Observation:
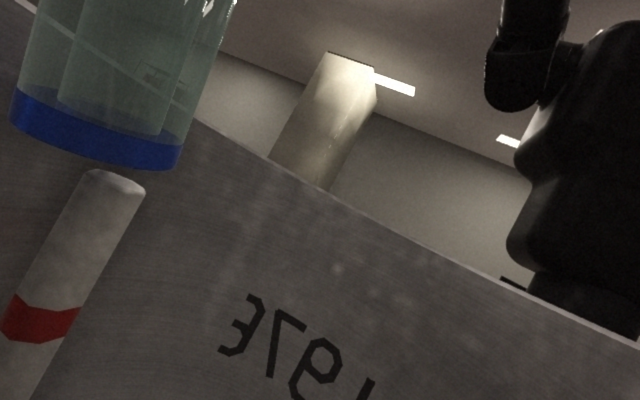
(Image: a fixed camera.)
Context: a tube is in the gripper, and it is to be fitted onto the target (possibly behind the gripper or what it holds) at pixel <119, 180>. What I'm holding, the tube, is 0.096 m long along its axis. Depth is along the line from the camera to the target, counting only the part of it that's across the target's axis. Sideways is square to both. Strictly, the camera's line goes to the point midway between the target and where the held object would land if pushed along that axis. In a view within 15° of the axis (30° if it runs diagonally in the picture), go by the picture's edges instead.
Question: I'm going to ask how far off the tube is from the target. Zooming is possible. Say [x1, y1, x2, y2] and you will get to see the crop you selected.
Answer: [0, 0, 270, 270]
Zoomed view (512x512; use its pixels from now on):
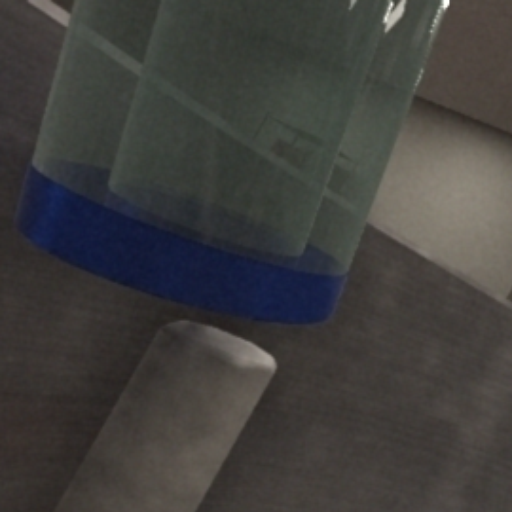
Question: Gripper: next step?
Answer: Swing the tube's top 9° right and 7° away from the camera, pivoting on its bottom. Shift the tube 6 mm right and 3 mm away from the camera. Then guide it straight on.
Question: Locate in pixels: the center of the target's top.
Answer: (227, 342)
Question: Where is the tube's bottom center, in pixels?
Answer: (198, 271)
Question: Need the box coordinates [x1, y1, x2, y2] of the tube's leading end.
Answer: [13, 214, 332, 325]
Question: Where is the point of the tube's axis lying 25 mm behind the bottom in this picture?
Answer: (270, 51)
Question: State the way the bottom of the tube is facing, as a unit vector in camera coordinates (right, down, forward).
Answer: [-0.42, 0.89, 0.16]
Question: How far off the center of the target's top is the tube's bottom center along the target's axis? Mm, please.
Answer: 7 mm
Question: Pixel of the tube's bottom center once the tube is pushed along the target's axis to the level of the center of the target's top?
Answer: (168, 324)
